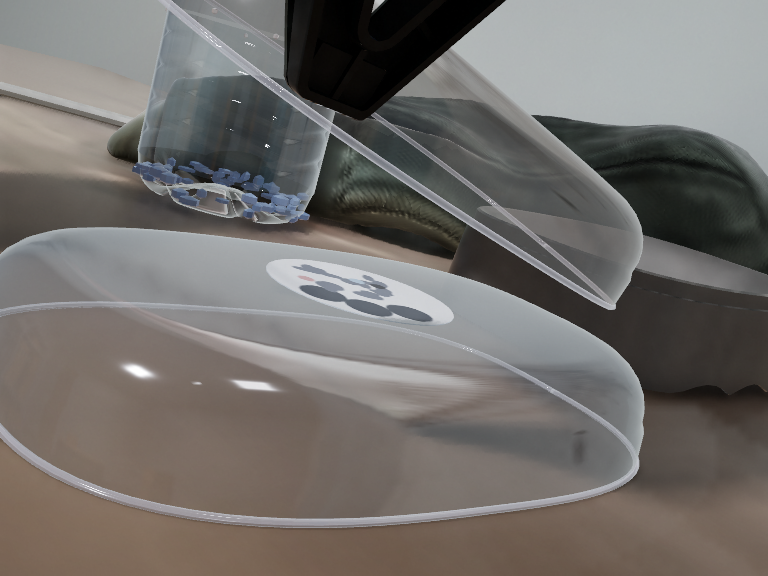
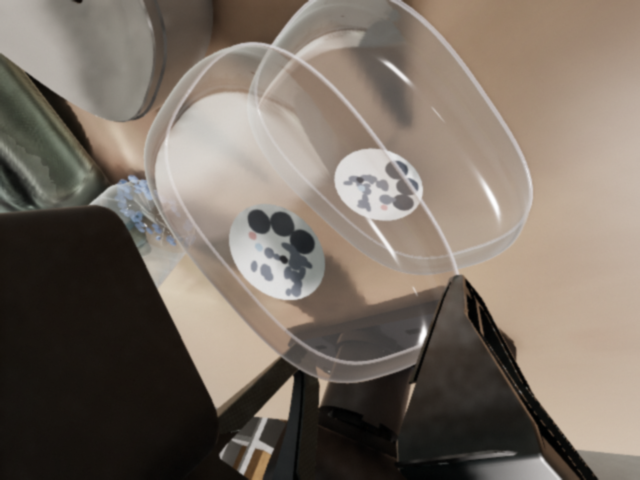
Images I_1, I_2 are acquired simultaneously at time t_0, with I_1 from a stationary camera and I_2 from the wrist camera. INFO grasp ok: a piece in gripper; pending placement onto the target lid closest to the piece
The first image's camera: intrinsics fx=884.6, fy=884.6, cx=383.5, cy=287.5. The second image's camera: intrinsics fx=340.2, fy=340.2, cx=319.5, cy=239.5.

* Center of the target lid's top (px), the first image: (359, 289)
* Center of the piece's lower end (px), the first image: (385, 141)
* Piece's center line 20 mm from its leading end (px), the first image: (441, 65)
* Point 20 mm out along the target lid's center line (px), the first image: (386, 191)
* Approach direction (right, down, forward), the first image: [-0.26, 0.94, 0.21]
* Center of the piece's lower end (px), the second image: (300, 229)
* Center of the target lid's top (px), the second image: (376, 188)
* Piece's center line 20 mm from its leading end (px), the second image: (277, 251)
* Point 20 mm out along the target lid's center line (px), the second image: (364, 220)
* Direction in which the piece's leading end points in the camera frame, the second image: [0.37, -0.42, 0.83]
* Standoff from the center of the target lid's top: 28 mm
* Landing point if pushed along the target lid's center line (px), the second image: (323, 187)
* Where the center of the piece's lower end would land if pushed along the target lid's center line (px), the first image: (352, 262)
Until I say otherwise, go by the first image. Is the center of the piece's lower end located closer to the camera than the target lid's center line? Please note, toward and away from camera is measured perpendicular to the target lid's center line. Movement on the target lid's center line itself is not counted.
No
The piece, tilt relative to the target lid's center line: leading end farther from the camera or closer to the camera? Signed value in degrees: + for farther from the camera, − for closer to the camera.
+0.6
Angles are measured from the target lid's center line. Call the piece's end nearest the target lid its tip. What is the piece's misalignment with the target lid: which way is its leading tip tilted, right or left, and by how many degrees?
Left, 21.2 degrees
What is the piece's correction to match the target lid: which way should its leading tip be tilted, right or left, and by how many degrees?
Right, 21.2 degrees
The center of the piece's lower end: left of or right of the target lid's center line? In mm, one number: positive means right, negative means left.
-3
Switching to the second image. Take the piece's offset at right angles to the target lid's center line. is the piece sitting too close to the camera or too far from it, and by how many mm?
too far from the camera, 13 mm
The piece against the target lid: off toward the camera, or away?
away
